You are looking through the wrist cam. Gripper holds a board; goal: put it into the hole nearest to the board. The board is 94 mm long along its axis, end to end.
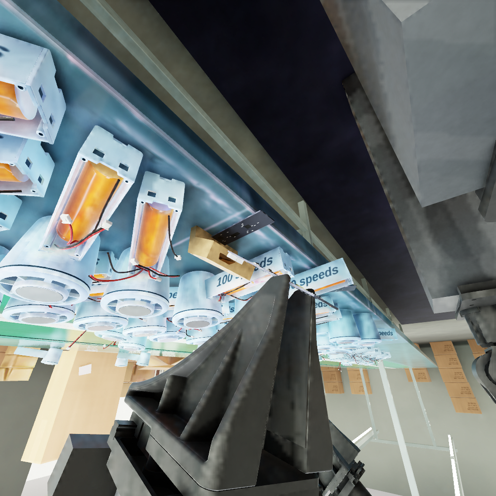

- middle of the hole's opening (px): (226, 259)
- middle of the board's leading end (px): (235, 258)
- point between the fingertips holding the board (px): (293, 283)
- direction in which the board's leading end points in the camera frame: [-0.49, -0.20, 0.85]
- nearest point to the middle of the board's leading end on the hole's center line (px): (236, 262)
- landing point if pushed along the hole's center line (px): (226, 255)

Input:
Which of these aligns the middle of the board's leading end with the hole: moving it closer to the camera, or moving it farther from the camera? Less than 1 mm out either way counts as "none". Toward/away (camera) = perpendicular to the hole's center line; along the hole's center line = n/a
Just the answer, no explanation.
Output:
farther

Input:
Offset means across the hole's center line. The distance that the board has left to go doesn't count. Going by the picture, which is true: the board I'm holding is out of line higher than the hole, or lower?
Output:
higher

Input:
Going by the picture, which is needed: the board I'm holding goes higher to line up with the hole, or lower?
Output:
lower

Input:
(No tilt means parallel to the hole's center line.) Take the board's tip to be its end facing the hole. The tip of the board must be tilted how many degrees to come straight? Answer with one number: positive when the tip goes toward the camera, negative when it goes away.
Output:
+17°

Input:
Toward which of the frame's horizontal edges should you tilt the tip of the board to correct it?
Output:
Toward the bottom edge
